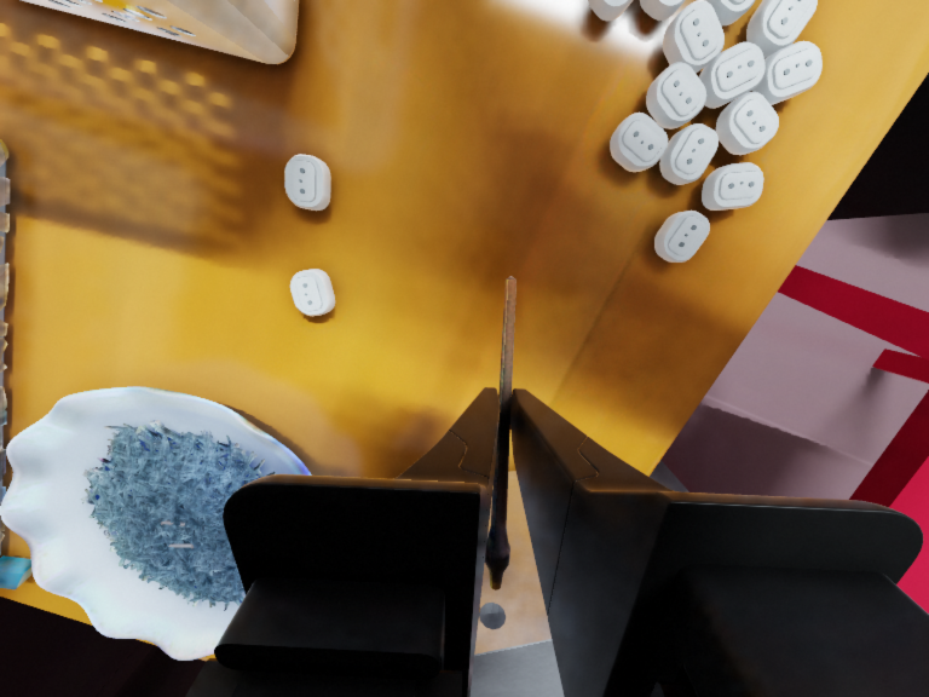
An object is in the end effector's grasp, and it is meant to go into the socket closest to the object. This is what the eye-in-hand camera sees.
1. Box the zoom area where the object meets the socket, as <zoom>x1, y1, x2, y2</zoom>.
<zoom>430, 490, 600, 660</zoom>
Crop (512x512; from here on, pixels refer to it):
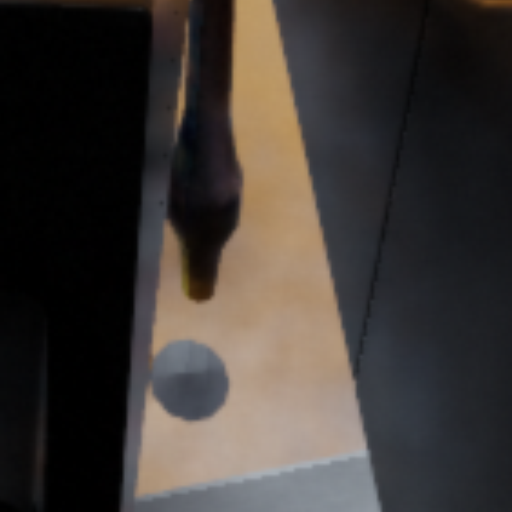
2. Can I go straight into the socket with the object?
Not yet. Swing the object's tail end 4° toward the camera, pivoting on its leading end. Move the object 2 mm toward the camera. Then guide it straight in.
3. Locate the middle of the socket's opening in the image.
[189, 379]
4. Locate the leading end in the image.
[198, 287]
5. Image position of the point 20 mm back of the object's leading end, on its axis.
[206, 139]
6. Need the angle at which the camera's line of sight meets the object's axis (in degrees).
44
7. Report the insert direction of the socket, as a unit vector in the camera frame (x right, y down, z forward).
[-0.03, 0.96, 0.28]
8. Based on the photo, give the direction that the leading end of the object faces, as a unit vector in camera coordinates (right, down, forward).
[-0.03, 0.98, 0.20]
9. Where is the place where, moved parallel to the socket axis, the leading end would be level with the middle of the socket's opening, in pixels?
[192, 361]
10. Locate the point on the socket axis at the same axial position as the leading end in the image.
[194, 304]
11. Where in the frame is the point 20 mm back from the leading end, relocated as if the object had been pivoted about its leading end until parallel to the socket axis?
[208, 150]
